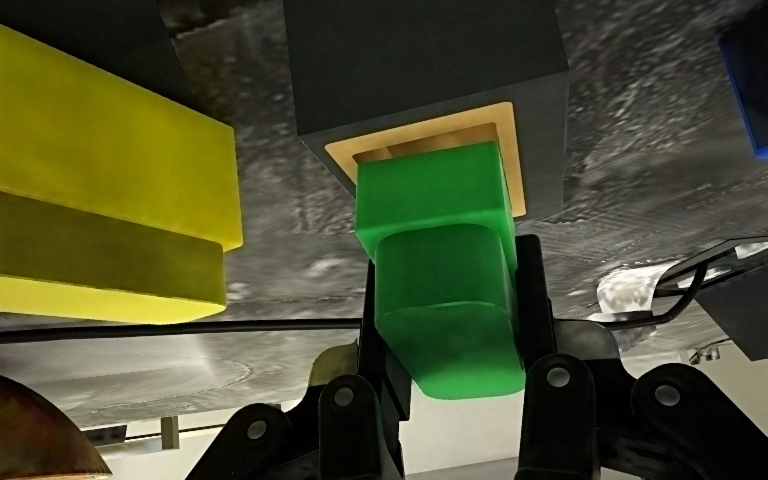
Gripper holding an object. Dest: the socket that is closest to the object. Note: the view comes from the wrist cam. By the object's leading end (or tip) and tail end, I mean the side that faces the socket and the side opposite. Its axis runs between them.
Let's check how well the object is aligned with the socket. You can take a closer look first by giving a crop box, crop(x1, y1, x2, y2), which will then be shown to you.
crop(230, 10, 650, 430)
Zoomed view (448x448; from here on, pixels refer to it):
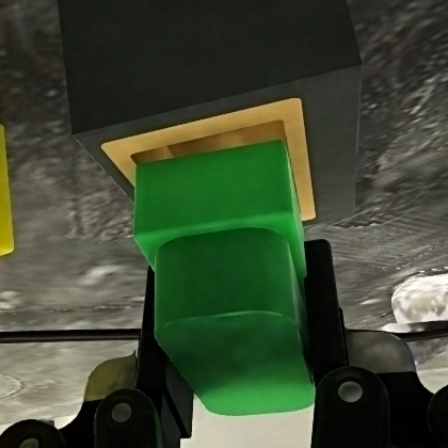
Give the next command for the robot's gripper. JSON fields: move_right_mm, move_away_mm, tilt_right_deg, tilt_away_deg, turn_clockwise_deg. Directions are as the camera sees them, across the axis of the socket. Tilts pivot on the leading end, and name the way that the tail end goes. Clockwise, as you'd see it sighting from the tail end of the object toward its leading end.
{"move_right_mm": -0.1, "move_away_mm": 0.2, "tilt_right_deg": 6, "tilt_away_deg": 15, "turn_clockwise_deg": 1}
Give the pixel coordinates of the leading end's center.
(236, 231)
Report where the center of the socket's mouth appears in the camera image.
(228, 188)
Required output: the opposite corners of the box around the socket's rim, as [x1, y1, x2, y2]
[128, 118, 301, 236]
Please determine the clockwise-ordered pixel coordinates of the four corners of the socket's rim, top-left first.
(128, 154), (283, 118), (301, 213), (191, 236)
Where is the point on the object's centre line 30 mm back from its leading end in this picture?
(243, 347)
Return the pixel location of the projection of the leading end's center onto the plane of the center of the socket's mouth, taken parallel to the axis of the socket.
(228, 188)
